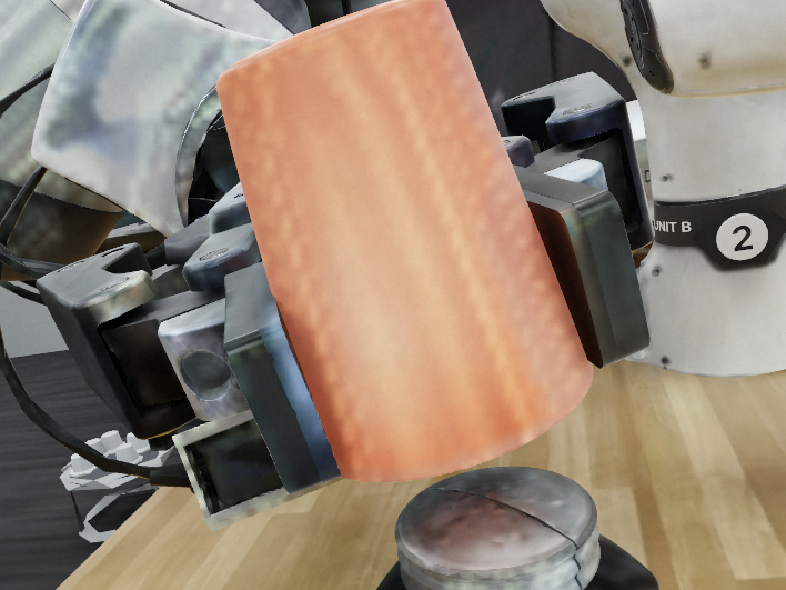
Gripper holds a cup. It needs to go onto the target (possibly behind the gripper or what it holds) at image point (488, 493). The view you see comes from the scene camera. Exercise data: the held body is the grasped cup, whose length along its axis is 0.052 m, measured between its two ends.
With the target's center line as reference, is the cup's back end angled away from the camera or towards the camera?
towards
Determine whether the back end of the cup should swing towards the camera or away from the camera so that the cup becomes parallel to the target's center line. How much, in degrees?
2° away
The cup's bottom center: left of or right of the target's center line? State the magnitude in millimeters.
3.2 mm left
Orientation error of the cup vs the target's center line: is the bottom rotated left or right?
right
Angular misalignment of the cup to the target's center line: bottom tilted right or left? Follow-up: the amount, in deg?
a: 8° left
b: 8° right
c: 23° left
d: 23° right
b
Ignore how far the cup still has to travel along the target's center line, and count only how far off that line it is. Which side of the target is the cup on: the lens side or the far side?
the lens side
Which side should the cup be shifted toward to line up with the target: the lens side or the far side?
the far side
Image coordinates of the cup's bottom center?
(451, 406)
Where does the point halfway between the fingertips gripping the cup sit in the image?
(453, 354)
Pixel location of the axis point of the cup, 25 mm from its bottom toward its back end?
(395, 241)
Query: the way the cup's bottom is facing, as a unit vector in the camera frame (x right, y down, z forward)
[0.32, 0.91, 0.27]
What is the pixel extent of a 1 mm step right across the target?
6.5
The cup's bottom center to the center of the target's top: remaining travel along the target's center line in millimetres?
16.9 mm
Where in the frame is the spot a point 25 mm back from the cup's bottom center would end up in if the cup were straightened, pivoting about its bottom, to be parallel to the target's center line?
(420, 234)
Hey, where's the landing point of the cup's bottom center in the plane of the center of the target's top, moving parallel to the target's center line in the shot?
(469, 512)
